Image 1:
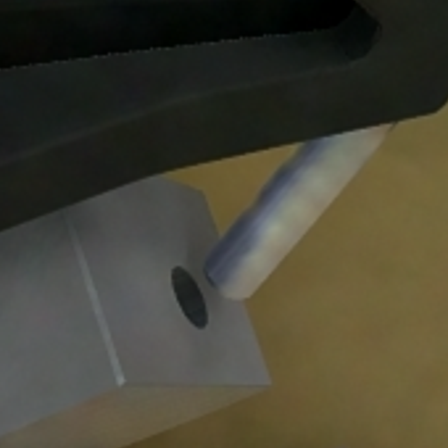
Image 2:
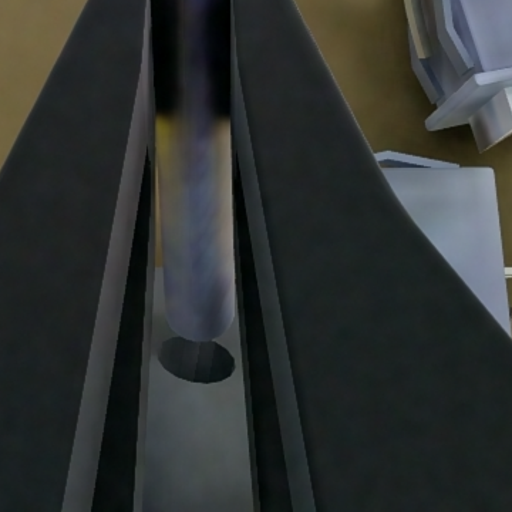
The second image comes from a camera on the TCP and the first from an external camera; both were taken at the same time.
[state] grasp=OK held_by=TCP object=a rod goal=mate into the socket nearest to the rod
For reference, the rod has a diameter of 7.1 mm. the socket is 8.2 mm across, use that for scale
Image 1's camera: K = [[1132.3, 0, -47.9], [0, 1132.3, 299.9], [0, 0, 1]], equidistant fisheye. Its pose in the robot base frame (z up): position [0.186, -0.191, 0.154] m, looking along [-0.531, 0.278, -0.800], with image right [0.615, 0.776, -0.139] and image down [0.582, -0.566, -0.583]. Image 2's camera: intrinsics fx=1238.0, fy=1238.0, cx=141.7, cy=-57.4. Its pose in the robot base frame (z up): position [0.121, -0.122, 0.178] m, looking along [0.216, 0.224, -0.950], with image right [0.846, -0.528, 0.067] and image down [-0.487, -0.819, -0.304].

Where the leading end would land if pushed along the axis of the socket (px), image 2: (193, 356)
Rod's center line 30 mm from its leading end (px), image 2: (194, 110)
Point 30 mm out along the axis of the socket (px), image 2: (242, 92)
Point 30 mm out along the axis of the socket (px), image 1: (413, 193)
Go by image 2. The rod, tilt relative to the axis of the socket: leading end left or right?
Right
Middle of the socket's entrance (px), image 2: (196, 358)
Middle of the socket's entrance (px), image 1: (189, 297)
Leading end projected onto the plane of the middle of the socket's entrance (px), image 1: (190, 296)
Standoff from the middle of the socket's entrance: 4.7 mm
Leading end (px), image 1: (224, 281)
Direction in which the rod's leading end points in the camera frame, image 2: [0.05, 0.79, 0.61]
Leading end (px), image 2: (199, 317)
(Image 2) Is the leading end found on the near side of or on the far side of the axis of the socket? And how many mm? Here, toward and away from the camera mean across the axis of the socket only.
Far side, 0.2 mm
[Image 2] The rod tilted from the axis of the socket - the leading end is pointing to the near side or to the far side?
Far side
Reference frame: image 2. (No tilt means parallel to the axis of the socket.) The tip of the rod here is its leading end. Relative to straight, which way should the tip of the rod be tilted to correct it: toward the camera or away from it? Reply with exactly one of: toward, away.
toward
